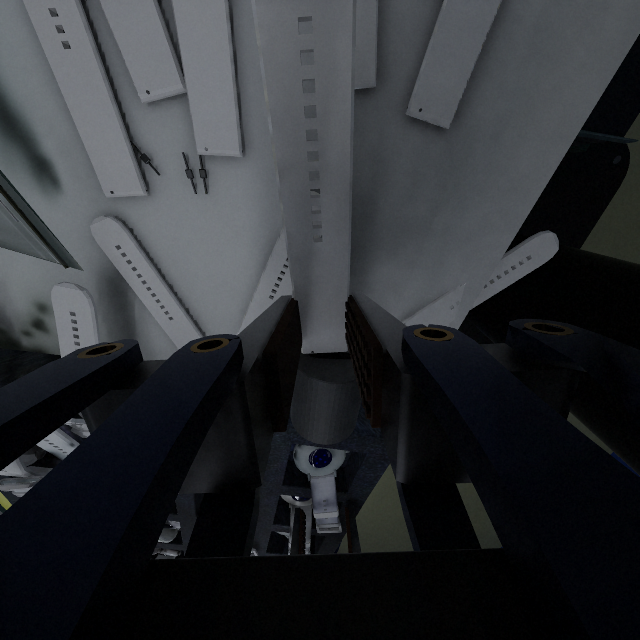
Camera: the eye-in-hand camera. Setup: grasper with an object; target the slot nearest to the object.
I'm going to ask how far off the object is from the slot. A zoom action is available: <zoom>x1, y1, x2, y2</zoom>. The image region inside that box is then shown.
<zoom>220, 120, 490, 390</zoom>
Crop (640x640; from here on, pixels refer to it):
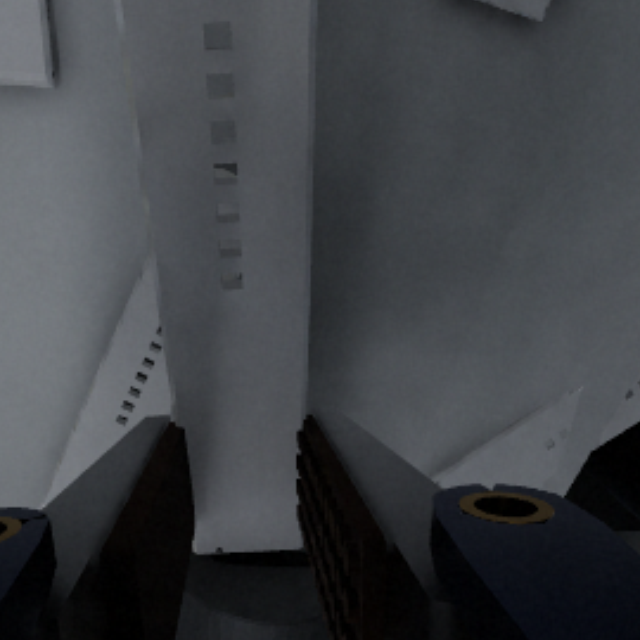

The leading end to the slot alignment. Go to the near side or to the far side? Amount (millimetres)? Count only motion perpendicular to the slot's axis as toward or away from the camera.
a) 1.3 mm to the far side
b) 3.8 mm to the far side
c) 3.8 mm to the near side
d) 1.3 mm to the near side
a

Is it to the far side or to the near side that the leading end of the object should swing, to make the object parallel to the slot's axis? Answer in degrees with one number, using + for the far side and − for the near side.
-12

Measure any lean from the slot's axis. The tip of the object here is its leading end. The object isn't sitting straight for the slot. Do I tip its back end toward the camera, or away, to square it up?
Away

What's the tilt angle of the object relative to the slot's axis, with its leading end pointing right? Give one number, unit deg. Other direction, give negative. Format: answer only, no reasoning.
7
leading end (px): (247,548)
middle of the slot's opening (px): (264,557)
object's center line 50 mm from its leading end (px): (234,312)
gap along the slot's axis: 2.8 mm
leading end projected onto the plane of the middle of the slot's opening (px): (246,559)
